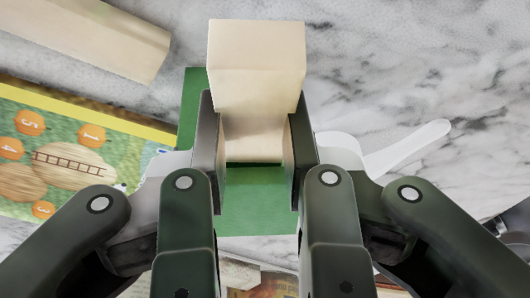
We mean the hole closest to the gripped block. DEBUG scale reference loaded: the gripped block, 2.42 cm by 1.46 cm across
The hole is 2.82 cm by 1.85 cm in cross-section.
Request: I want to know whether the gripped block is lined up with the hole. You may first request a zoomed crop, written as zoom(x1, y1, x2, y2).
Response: zoom(120, 0, 370, 250)
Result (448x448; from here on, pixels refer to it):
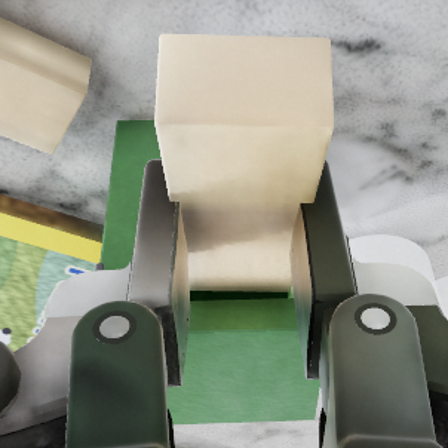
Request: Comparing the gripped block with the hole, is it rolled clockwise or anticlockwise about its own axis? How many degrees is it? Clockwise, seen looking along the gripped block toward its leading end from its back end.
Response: 2° clockwise
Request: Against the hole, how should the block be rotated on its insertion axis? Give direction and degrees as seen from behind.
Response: Anticlockwise 2°
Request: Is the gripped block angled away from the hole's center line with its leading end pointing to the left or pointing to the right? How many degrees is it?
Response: 1° left
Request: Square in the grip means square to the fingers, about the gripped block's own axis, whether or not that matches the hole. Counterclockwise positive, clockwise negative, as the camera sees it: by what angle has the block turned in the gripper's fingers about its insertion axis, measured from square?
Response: -2°
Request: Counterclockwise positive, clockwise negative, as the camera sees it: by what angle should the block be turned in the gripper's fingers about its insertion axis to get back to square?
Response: 2°
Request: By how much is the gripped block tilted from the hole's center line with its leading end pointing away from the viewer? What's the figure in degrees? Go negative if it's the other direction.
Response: 19
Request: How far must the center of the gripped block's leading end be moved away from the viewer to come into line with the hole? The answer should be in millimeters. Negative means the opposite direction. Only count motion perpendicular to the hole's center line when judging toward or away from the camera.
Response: 0.5
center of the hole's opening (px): (237, 268)
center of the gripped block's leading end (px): (238, 262)
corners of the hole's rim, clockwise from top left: (179, 240), (293, 237), (298, 298), (177, 301)
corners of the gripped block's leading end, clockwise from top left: (188, 232), (289, 234), (290, 292), (186, 291)
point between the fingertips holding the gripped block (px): (239, 199)
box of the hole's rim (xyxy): [177, 237, 298, 301]
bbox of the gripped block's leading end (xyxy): [186, 232, 290, 292]
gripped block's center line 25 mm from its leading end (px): (240, 221)
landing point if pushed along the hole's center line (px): (238, 269)
